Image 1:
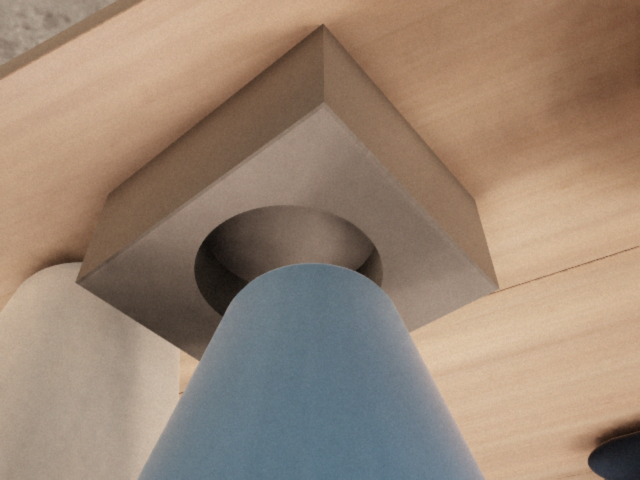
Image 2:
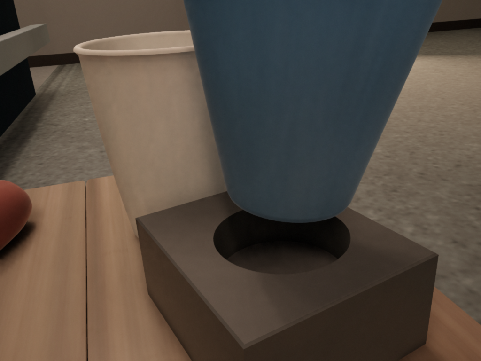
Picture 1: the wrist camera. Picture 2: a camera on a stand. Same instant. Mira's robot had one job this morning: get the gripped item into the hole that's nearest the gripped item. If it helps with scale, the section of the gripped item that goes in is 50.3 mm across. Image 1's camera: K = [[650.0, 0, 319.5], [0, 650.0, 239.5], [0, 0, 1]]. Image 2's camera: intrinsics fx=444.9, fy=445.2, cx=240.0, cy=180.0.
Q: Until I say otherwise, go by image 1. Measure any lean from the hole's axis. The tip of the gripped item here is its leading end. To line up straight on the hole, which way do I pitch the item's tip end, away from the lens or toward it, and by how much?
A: Toward the lens, 5°

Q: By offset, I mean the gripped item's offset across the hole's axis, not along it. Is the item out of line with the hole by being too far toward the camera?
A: Yes

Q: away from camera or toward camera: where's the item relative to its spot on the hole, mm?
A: toward camera, 3 mm

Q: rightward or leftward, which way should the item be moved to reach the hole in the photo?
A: leftward

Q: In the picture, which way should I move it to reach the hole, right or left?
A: left
